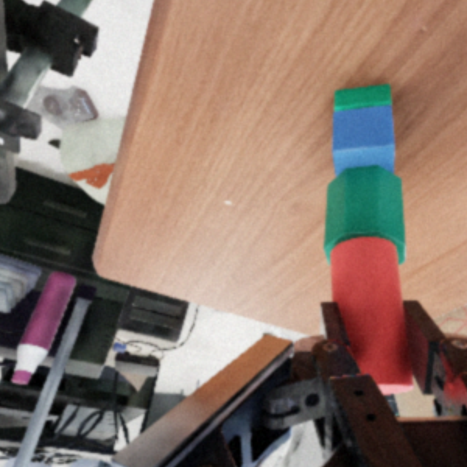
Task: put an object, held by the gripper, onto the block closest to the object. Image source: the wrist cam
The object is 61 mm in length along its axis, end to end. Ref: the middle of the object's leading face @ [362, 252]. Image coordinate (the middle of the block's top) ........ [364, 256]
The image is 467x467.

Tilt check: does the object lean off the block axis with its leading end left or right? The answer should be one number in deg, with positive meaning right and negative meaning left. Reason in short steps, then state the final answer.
Leading end at [362, 252]
50 mm back along its center line: [372, 363]
If it were straight, that would be at [364, 359]
The difference has a component of 7.7 px right
At about 2.56 px/mm, that's 7.7 / 2.56 = 3.0 mm
Its rear end leans asin(3.0 / 50) = 3° that way, so its leading end points left
Answer: -3

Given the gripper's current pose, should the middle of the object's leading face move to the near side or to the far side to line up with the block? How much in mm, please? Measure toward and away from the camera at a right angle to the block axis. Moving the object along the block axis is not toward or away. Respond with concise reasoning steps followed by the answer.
Leading end at [362, 252], block at [364, 256]
Gap along the axis ≈ 3.3 mm
Pushed straight on, it lands at [362, 246]
Its miss has a component of 10.0 px to the near side
Scale that way ≈ 1.19 px/mm
Offset = 10.0 / 1.19 = 8.4 mm
Answer: 8.4 mm to the far side

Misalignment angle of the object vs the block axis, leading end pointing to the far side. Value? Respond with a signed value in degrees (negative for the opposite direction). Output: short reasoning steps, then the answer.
If it were straight, the object would be seen about 56° from end-on
It's seen about 63° from end-on
Its rear end leans 63 - 56 = 7° to the far side, so its leading end points to the near side
Answer: -7
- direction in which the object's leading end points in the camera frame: [-0.01, -0.91, 0.41]
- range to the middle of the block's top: 19.3 cm
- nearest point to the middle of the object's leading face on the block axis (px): [365, 262]
